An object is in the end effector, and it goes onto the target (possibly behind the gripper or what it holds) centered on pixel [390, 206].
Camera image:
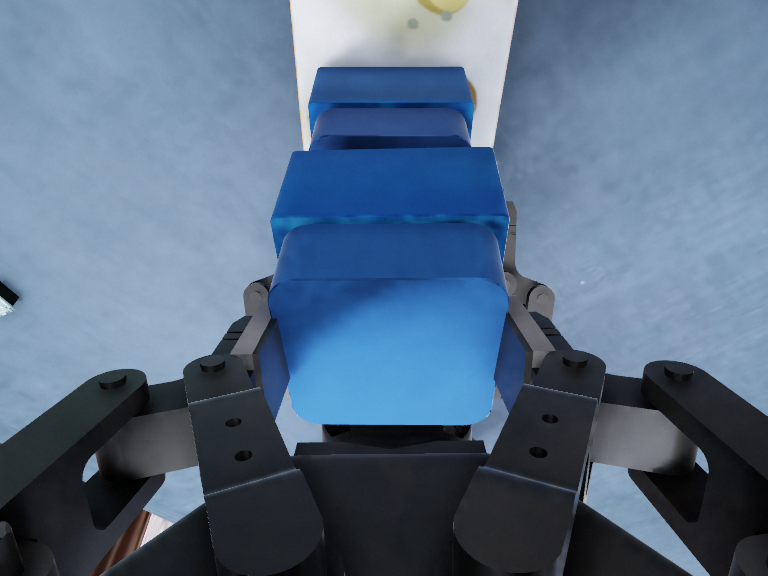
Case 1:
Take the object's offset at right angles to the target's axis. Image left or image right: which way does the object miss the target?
Image right

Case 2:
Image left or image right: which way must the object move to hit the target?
Image left

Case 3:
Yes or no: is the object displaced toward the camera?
Yes

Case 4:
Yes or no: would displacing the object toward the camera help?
No
